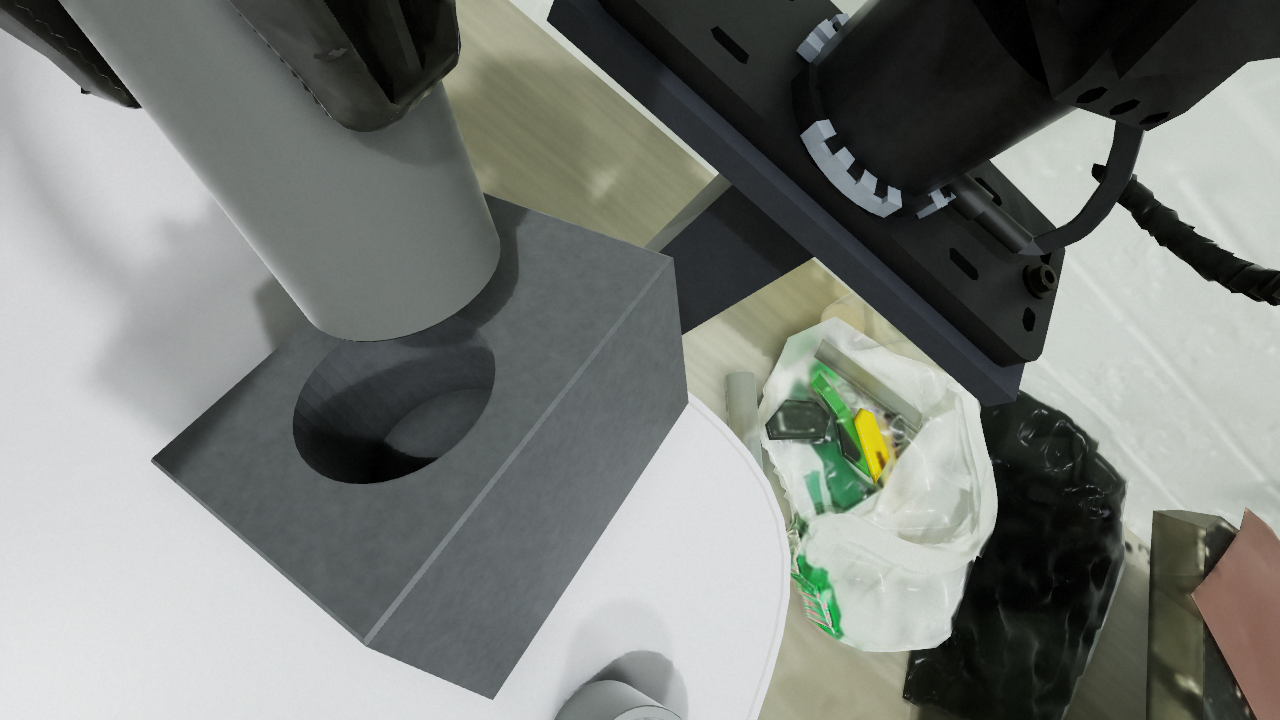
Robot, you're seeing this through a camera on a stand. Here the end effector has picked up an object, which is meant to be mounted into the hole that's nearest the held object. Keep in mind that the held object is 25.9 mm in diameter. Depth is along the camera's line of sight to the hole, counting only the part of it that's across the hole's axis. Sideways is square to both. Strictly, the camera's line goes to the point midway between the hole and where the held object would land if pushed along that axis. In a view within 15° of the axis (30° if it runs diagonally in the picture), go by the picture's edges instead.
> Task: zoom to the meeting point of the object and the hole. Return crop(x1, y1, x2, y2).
crop(110, 0, 710, 600)
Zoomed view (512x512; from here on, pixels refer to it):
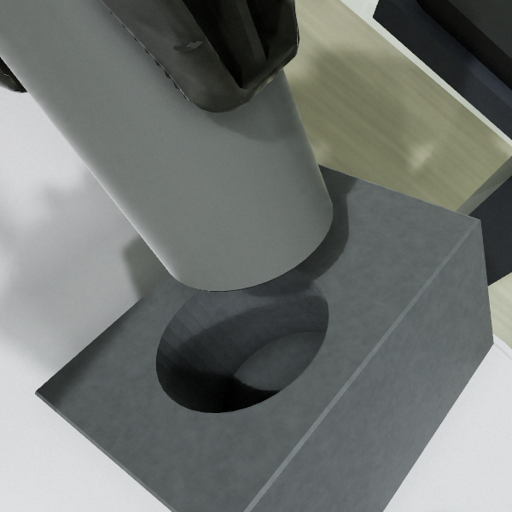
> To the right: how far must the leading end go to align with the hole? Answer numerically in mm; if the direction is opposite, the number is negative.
-9.8
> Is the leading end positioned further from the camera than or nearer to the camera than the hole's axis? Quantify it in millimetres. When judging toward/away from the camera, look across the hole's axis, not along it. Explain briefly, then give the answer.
Leading end at (250, 229), hole at (243, 331)
Gap along the axis ≈ 11.0 mm
Pushed straight in, it lands at (279, 275)
Its miss has a component of 29.5 px further from the camera
Scale that way ≈ 4.33 px/mm
Offset = 29.5 / 4.33 = 6.8 mm
Answer: 6.8 mm further
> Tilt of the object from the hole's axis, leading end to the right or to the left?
left
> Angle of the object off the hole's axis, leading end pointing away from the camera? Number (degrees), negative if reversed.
-1
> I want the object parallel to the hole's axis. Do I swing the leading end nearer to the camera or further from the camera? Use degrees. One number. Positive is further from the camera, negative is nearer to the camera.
1
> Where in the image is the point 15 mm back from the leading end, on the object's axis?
(204, 143)
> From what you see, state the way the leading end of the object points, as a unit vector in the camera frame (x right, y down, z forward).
[0.10, 0.63, 0.77]
